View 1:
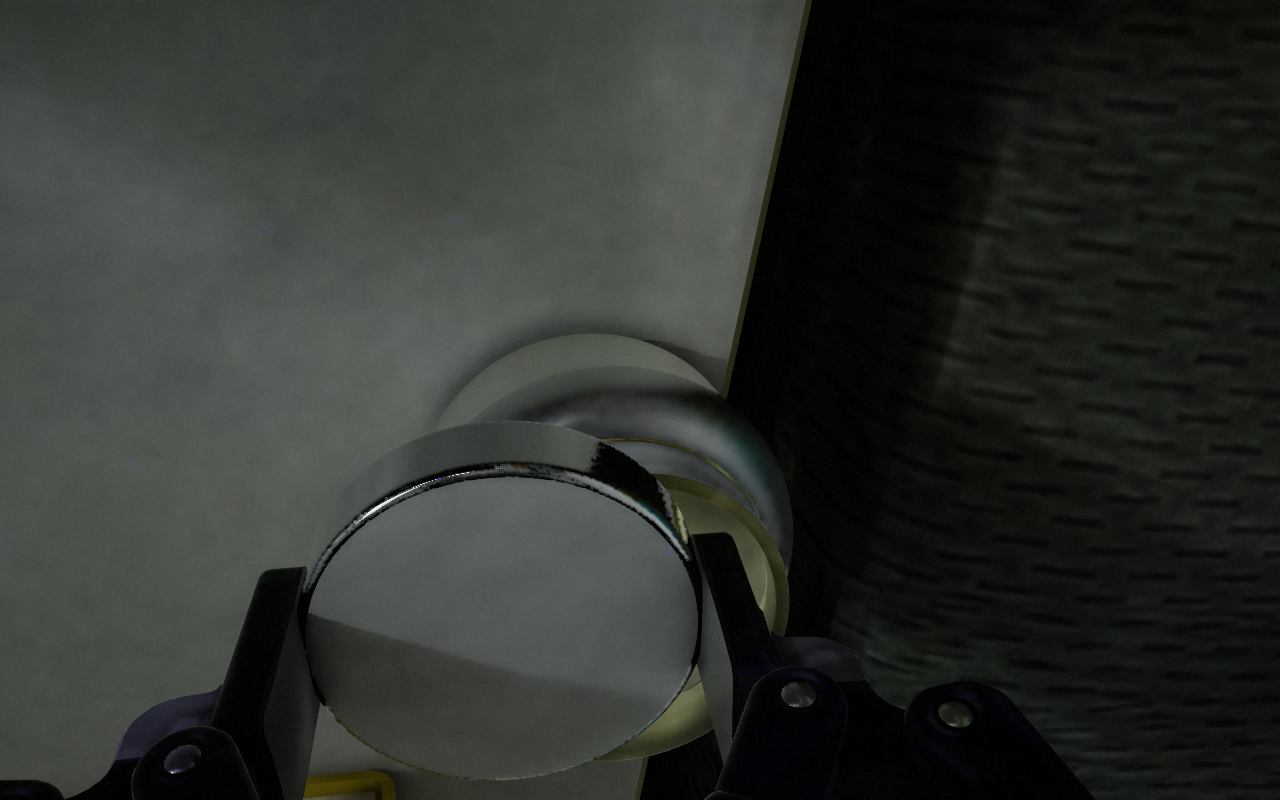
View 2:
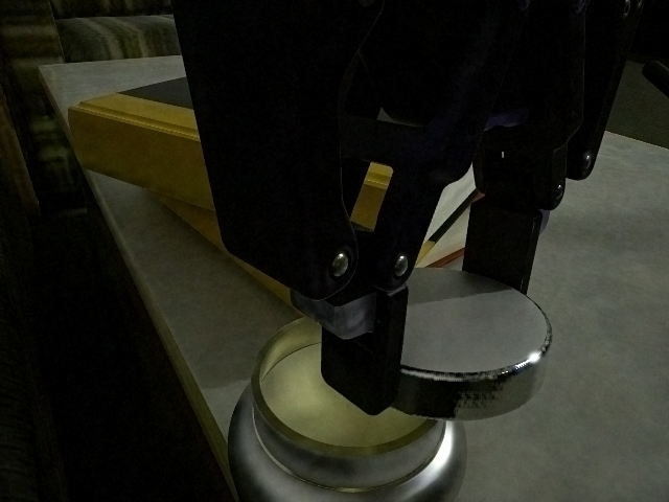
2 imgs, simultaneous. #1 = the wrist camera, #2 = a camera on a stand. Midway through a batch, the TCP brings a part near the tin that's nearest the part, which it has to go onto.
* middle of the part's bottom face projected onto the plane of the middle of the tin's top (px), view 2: [433, 362]
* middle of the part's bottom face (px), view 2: [435, 348]
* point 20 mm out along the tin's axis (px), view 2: [352, 317]
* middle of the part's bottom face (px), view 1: [506, 585]
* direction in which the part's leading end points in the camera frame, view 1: [-0.12, -0.48, 0.87]
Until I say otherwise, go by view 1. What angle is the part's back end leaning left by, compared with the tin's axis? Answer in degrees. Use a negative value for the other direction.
+4.8
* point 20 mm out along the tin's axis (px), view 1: [651, 696]
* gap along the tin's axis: 5.6 mm
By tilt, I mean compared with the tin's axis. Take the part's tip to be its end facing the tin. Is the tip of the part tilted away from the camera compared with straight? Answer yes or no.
no
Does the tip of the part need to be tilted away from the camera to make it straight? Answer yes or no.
yes
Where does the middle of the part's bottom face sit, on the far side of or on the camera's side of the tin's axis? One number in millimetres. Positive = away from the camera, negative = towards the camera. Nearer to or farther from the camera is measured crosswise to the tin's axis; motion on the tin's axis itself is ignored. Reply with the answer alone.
-18.4
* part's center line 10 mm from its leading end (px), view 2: [437, 321]
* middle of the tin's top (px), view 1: [629, 627]
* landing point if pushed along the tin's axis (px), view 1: [503, 567]
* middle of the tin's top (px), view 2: [350, 368]
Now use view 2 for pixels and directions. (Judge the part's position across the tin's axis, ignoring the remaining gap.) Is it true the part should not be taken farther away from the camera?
Yes
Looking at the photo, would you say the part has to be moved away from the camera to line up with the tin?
No
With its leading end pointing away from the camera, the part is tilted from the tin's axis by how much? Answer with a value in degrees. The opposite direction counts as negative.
-7.2
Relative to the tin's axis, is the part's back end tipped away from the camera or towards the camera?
away
